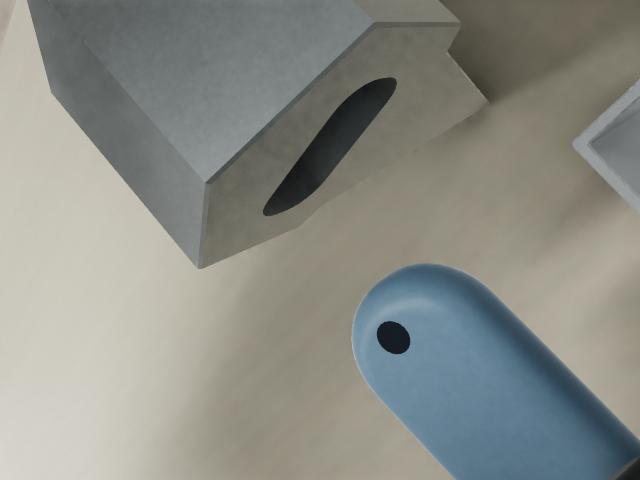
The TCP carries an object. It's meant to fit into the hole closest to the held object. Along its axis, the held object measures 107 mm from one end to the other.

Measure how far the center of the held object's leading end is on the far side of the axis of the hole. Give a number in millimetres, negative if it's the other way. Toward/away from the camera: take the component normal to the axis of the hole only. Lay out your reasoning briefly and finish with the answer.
Leading end at (374, 284), hole at (328, 150)
Gap along the axis ≈ 24.5 mm
Pushed straight in, it lands at (290, 190)
Its miss has a component of 3.2 px farther from the camera
Scale that way ≈ 1.49 px/mm
Offset = 3.2 / 1.49 = 2.1 mm
Answer: 2.1
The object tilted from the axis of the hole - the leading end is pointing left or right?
Left
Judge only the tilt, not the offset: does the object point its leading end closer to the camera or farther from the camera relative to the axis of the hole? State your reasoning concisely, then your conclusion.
If it were straight, the object would be seen about 84° from end-on
It's seen about 89° from end-on
Its tail end leans 89 - 84 = 5° farther from the camera, so its leading end points closer to the camera
Answer: Closer
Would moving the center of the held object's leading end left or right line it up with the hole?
Right
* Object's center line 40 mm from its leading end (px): (530, 447)
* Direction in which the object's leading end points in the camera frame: [-0.68, -0.72, 0.12]
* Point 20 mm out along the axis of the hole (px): (399, 227)
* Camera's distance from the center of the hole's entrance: 12.8 cm
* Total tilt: 5°
